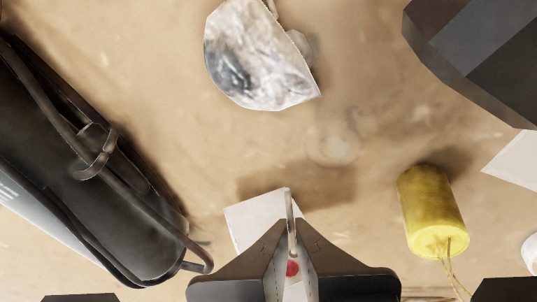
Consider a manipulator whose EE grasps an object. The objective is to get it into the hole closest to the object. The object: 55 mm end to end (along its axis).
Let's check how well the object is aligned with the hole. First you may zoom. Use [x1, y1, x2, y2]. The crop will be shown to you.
[240, 202, 340, 302]
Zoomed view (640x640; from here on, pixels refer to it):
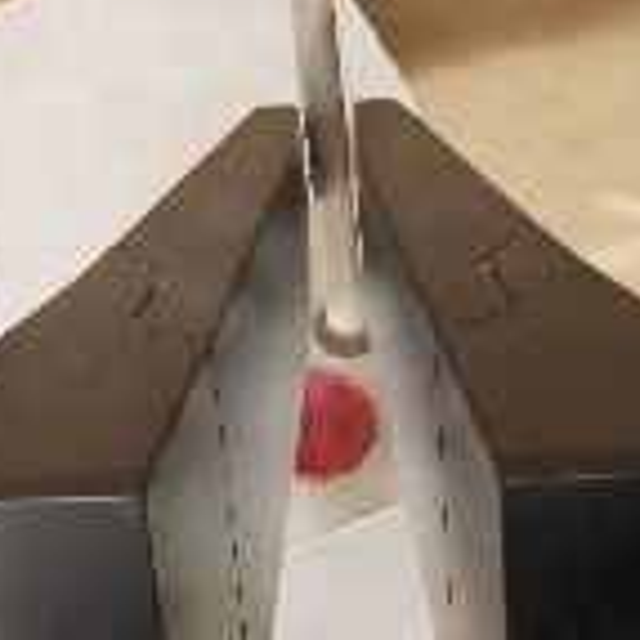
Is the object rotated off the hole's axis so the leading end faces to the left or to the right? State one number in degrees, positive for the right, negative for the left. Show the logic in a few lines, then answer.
Leading end at [348, 338]
30 mm back along its center line: [325, 127]
If it were straight, that would be at [325, 130]
The difference has a component of 0.6 px to the right
At about 11.51 px/mm, that's 0.6 / 11.51 = 0.1 mm
Its back end leans asin(0.1 / 30) = 0° that way
Final answer: 0
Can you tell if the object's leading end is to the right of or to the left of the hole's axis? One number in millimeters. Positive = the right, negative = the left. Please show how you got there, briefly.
Leading end at [348, 338], hole at [312, 424]
Gap along the axis ≈ 15.8 mm
Pushed straight in, it lands at [359, 433]
Its miss has a component of 45.5 px to the right
Scale that way ≈ 10.03 px/mm
Offset = 45.5 / 10.03 = 4.5 mm
Final answer: 4.5
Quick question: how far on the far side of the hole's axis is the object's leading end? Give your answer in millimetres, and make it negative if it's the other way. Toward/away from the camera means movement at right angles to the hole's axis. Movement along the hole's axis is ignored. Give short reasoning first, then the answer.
Leading end at [348, 338], hole at [312, 424]
Gap along the axis ≈ 15.8 mm
Pushed straight in, it lands at [359, 433]
Its miss has a component of 14.6 px nearer to the camera
Scale that way ≈ 8.86 px/mm
Offset = 14.6 / 8.86 = 1.6 mm
Final answer: -1.6
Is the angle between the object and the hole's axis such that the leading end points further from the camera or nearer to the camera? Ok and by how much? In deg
1° nearer
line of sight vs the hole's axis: 34°
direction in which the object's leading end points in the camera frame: [0.11, 0.79, 0.60]
